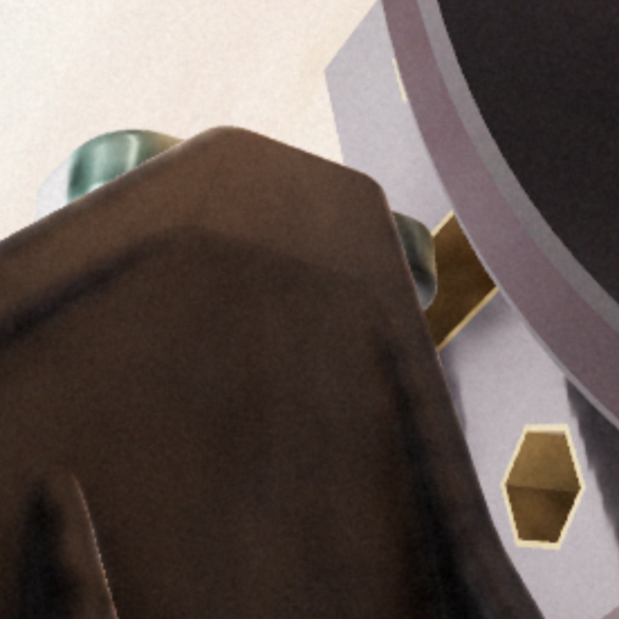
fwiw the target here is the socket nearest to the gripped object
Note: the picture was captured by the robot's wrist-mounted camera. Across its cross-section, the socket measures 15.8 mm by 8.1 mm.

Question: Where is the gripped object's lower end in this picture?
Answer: x=404, y=297
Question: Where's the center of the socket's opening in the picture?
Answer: x=477, y=246
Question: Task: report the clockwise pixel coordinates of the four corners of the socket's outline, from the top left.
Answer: x=525, y=134, x=553, y=227, x=430, y=353, x=409, y=263
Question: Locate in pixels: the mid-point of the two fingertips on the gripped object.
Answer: x=221, y=229
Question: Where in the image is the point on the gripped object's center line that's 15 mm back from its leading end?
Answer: x=212, y=239
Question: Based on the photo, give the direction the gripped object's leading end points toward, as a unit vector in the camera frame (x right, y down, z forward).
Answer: [0.78, 0.28, 0.55]
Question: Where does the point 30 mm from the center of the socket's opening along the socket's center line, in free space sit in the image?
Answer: x=78, y=165
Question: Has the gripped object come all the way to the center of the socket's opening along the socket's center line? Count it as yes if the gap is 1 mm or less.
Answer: No
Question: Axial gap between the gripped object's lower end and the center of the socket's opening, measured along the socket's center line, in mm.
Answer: 6.9 mm
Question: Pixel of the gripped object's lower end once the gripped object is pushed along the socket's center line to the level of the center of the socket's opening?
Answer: x=488, y=311
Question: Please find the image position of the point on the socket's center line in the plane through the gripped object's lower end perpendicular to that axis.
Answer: x=394, y=229
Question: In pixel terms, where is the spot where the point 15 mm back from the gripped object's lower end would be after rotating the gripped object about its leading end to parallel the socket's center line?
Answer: x=203, y=261
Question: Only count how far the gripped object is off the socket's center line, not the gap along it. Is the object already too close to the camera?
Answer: Yes
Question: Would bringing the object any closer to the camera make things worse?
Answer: Yes
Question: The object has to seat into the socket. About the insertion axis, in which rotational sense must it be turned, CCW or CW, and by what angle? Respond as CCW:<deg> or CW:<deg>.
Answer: CCW:9
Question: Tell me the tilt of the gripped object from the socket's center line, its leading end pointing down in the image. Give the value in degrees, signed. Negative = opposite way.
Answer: 6
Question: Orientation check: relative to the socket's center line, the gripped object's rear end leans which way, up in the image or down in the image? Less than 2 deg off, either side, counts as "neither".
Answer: Up
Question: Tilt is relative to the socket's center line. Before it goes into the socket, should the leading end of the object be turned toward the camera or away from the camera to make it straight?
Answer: toward
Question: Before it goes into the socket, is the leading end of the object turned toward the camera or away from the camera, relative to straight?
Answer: away
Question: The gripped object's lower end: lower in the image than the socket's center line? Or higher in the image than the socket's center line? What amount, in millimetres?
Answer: 4.4 mm lower
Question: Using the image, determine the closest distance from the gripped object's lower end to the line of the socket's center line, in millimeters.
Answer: 5.3
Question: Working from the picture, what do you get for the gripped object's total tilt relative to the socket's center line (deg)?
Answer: 6
